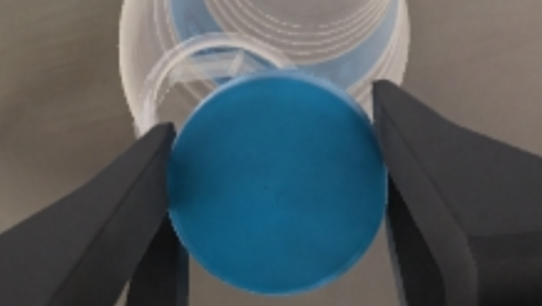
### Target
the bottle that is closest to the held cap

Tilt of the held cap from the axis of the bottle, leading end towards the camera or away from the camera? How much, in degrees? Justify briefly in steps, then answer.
If it were straight, the held cap would be seen about 22° from end-on
It's seen about 11° from end-on
Its back end leans 22 - 11 = 11° towards the camera, so its leading end points away from the camera
So: Away, 11°
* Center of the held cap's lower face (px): [279, 172]
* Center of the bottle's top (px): [214, 145]
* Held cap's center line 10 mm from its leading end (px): [276, 184]
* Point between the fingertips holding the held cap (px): [276, 135]
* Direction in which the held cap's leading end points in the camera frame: [0.06, -0.17, 0.98]
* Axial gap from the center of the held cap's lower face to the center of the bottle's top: 6.0 mm
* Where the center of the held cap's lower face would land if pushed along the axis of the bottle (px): [283, 158]
